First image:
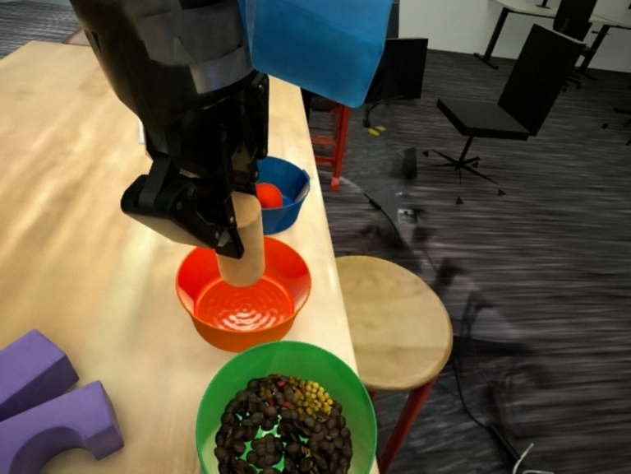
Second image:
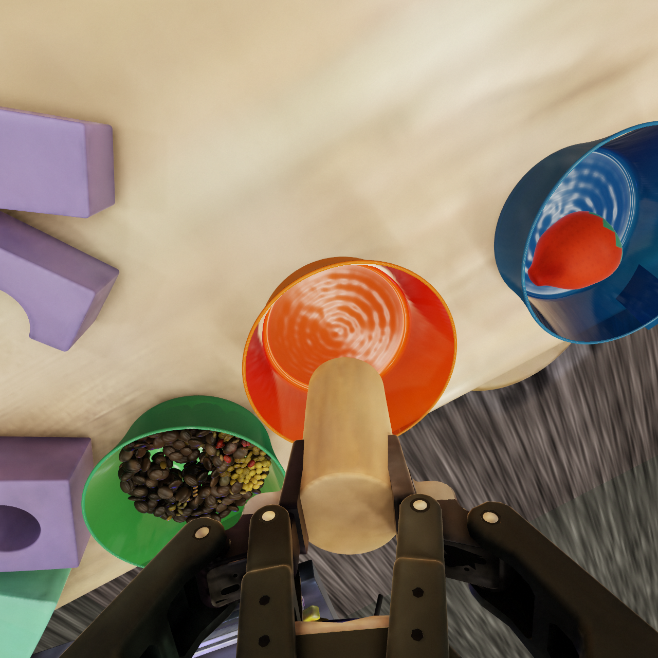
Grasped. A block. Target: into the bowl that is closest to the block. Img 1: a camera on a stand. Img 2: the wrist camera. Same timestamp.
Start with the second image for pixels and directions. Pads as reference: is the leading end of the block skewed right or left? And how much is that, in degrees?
right, 1°
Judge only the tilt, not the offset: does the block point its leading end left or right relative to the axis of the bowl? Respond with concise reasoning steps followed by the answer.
Leading end at (345, 389)
50 mm back along its center line: (344, 460)
If it were straight, that would be at (371, 458)
The difference has a component of 25.7 px left
At about 2.51 px/mm, that's 25.7 / 2.51 = 10.2 mm
Its back end leans asin(10.2 / 50) = 12° that way, so its leading end points right
Answer: right
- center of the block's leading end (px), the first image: (242, 268)
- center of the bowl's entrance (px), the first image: (246, 276)
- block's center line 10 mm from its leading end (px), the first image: (241, 262)
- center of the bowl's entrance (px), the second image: (354, 367)
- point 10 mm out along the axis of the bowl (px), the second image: (358, 376)
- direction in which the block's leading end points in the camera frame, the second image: [0.05, -0.43, 0.90]
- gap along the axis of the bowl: 18.7 mm
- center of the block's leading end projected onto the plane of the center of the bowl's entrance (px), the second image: (338, 370)
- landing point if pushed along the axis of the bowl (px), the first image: (242, 283)
